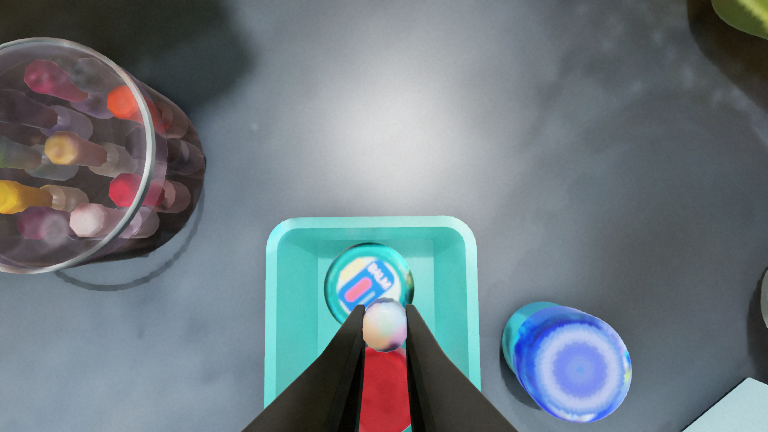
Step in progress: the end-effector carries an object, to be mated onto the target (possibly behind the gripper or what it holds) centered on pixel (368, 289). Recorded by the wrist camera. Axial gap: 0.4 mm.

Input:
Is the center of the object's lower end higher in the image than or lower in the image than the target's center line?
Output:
lower
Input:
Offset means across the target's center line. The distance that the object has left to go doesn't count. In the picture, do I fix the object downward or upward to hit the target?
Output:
Fix it upward in the picture.
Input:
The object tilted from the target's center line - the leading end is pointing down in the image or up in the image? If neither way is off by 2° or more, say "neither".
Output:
neither
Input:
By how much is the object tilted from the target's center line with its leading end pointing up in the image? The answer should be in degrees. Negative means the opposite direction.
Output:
1
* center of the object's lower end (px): (385, 318)
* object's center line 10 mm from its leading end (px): (384, 327)
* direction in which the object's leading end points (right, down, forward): [0.03, 0.04, 1.00]
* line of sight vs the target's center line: 12°
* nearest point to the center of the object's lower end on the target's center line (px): (368, 289)
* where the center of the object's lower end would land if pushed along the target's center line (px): (385, 318)
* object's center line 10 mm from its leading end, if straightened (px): (385, 327)
